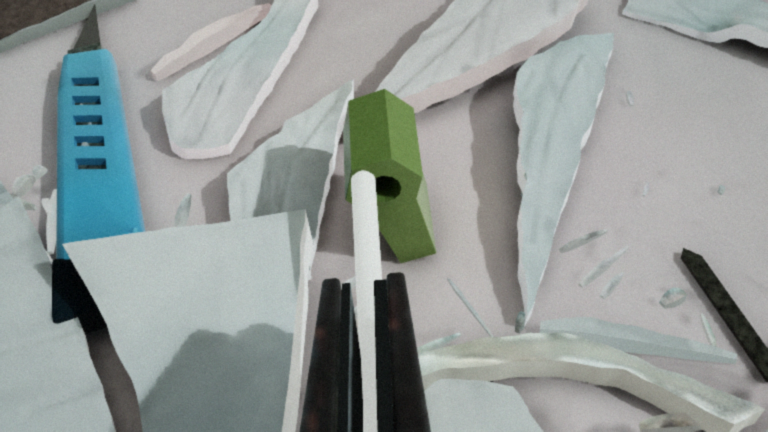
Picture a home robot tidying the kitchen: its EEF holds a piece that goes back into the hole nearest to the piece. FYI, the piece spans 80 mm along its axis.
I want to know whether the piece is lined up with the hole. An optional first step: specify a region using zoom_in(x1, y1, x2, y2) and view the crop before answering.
zoom_in(240, 80, 460, 300)
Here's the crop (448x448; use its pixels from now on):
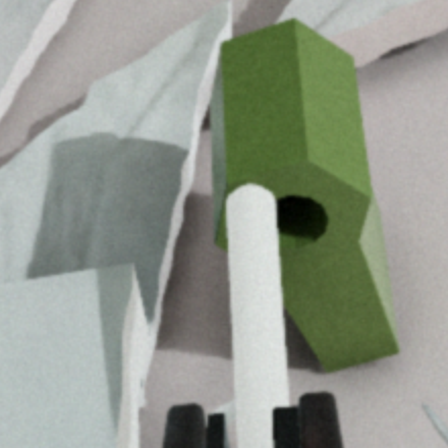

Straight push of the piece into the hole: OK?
Not yet. Tilt the piece's back end 13 deg nearer to the camera, pivoting on its leading end. Move the piece 5.9 mm to the right and 11.6 mm further from the camera. Then push it straight in.
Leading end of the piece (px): (250, 192)
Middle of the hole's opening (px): (292, 222)
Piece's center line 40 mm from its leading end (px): (264, 445)
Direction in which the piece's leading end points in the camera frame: [-0.06, -0.84, 0.53]
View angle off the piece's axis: 55 deg
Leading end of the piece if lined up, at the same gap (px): (295, 248)
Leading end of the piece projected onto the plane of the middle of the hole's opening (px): (248, 166)
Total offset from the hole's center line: 13.0 mm
